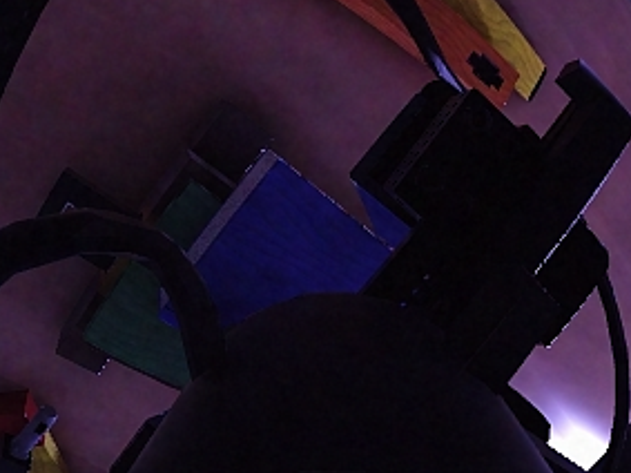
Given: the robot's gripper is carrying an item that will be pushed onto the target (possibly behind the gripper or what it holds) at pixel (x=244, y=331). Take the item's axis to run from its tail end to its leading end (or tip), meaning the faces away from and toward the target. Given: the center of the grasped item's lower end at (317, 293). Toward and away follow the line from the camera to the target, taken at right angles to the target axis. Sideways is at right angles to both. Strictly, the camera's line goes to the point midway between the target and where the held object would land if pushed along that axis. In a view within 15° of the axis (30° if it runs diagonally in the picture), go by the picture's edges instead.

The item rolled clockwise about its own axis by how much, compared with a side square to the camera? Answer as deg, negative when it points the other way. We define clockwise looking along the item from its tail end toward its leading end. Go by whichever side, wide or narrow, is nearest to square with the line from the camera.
-20.6
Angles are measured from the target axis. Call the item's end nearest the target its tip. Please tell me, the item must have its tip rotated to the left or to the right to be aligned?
To the left.
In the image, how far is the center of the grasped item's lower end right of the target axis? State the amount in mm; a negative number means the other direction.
+33.1
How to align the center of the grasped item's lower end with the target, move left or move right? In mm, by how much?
Left, 33.1 mm
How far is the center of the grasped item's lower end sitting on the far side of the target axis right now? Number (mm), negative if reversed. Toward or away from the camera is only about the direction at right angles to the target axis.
-8.3
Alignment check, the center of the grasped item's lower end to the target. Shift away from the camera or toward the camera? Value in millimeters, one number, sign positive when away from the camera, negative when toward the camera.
+8.3
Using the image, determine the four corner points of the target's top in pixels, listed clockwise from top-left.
(190, 179), (388, 319), (285, 432), (80, 340)
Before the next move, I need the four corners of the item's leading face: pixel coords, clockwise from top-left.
(267, 147), (444, 293), (352, 395), (157, 290)
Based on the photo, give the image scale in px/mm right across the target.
2.4
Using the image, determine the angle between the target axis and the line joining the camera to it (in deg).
35.2°
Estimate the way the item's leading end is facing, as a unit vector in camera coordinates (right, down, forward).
[-0.32, -0.41, 0.86]
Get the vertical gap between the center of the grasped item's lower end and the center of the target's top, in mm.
12.3 mm
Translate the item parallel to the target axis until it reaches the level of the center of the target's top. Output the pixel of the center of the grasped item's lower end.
(306, 279)
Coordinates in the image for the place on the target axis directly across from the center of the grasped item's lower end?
(251, 348)
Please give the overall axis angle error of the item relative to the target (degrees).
2.4°
